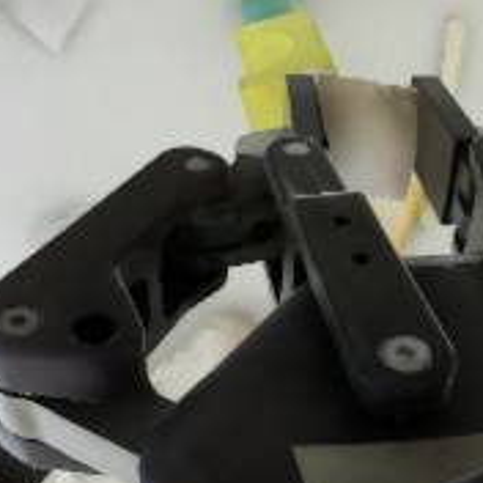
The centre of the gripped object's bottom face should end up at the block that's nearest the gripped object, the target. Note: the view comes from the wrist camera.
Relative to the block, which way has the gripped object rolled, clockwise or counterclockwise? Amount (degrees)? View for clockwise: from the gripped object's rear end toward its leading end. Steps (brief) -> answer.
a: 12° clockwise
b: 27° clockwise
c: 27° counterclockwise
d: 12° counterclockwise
Across its leading end, its midline runs from [334, 172] to [353, 76]
Matched to the block, that would run from [356, 171] to [330, 77]
So it's rolled about 27° clockwise
=> b
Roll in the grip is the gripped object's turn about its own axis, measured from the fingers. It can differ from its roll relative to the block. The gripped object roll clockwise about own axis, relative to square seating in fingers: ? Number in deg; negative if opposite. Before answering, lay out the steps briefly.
Across its leading end, its midline runs from [334, 172] to [353, 76]
Square in the fingers, that would run from [342, 173] to [345, 75]
So it's rolled about 10° clockwise
=> 10
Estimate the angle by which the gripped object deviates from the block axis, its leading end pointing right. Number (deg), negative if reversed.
-6
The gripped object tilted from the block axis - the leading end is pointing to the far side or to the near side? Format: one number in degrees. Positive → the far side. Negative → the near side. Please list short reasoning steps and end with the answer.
Leading end at [344, 125]
20 mm back along its center line: [357, 134]
If it were straight, that would be at [357, 158]
The difference has a component of 20.7 px to the near side
At about 3.32 px/mm, that's 20.7 / 3.32 = 6.2 mm
Its rear end leans asin(6.2 / 20) = 18° that way, so its leading end points to the far side
=> 18
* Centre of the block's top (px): [298, 121]
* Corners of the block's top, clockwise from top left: [237, 90], [335, 63], [356, 149], [263, 174]
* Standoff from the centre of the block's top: 8.1 mm
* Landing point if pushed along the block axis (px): [339, 113]
